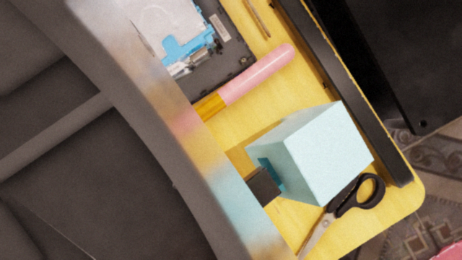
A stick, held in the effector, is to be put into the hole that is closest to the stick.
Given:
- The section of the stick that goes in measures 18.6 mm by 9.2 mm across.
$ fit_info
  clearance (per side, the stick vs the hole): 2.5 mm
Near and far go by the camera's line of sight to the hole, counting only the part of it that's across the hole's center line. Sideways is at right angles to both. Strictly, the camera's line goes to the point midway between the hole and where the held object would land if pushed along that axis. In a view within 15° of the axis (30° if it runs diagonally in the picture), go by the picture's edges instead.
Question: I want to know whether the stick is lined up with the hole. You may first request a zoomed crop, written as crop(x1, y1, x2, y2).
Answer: crop(230, 120, 330, 220)
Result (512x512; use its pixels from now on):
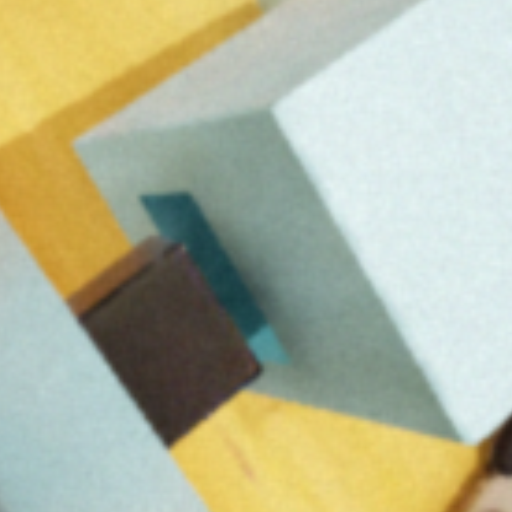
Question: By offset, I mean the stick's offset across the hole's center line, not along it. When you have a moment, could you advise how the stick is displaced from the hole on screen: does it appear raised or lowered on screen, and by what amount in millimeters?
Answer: Lowered, 1.9 mm
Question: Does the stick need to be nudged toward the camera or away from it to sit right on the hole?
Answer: Away from it
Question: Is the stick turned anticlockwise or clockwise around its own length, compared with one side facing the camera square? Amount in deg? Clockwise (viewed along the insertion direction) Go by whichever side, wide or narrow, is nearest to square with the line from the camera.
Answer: Clockwise, 19.7°
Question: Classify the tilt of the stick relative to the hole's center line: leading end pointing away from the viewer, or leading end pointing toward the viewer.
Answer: Toward
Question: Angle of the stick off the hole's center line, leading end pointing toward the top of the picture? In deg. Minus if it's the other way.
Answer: 0.1
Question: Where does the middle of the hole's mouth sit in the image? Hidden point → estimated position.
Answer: (211, 276)
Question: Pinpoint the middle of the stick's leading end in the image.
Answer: (210, 299)
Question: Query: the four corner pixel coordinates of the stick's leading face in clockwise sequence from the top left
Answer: (154, 231), (181, 240), (268, 371), (237, 354)
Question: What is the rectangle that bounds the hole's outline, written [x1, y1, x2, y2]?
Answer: [137, 191, 293, 365]
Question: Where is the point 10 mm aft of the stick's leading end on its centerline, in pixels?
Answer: (141, 351)
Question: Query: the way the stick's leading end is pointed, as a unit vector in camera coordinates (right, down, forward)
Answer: [0.81, -0.56, 0.18]
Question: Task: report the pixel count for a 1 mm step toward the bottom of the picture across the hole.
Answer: 8.6
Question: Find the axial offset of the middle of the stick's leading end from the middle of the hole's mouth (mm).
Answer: 3.8 mm
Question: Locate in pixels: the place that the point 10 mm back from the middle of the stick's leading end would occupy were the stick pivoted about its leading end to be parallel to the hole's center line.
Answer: (144, 349)
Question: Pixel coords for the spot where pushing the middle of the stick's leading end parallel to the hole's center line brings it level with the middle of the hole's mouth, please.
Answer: (234, 281)
